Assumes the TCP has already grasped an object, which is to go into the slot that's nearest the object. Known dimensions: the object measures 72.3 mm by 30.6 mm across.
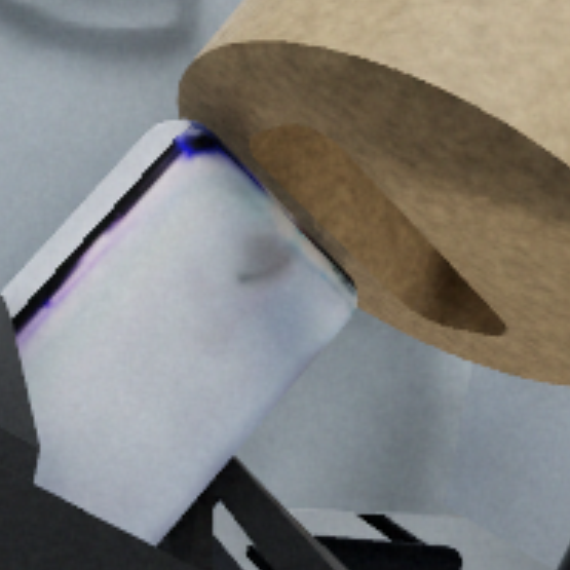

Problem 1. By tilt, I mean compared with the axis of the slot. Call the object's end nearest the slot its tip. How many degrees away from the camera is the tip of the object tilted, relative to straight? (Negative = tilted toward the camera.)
-7.0°
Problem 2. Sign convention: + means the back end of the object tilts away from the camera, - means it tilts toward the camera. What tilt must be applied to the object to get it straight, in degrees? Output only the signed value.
-7.0
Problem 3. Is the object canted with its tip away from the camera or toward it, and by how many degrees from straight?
Tip toward the camera, 7.0°
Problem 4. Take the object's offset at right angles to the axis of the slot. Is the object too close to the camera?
No.
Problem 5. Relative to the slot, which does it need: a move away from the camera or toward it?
toward
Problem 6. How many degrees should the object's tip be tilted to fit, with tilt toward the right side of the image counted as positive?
-5.6°
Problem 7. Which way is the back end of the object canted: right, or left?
It's canted left.
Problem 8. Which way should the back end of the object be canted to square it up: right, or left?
It should be canted right.
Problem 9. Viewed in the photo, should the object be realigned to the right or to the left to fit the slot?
Right
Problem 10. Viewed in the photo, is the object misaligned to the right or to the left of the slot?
Left
